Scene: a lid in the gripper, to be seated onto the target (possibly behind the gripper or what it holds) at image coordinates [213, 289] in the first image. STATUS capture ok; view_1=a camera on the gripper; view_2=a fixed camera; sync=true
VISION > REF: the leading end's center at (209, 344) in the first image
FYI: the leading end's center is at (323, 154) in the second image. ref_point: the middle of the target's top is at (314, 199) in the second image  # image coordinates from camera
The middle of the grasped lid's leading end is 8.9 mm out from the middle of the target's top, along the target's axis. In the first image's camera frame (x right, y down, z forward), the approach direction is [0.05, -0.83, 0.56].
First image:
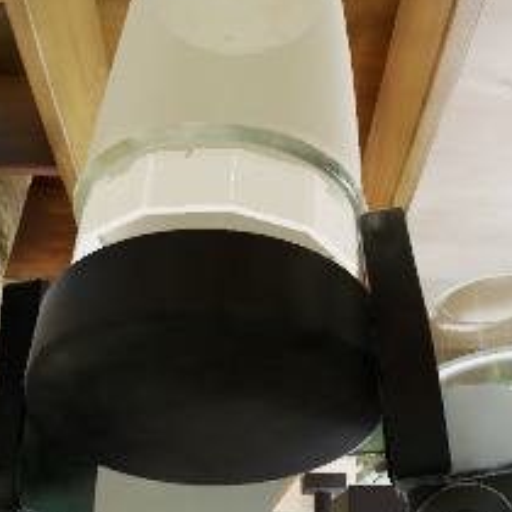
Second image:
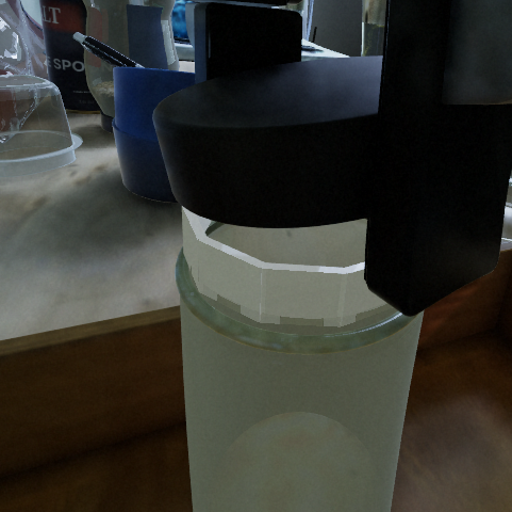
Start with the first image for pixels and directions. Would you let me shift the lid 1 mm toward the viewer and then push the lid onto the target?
No. Tilt the lid's back end 12 deg away from the viewer, pivoting on its leading end. Then make that move, and push it straight on.
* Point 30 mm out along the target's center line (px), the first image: (198, 482)
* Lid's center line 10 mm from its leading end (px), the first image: (206, 402)
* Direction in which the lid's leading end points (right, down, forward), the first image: [0.00, -0.70, 0.72]
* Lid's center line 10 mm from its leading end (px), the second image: (316, 99)
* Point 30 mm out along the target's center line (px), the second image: (328, 31)
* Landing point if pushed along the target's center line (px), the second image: (319, 199)
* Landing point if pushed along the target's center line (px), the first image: (213, 291)

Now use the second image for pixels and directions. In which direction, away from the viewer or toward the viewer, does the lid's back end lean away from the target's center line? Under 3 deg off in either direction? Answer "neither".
neither

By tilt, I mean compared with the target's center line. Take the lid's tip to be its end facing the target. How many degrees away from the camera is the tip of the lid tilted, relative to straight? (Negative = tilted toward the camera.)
2°
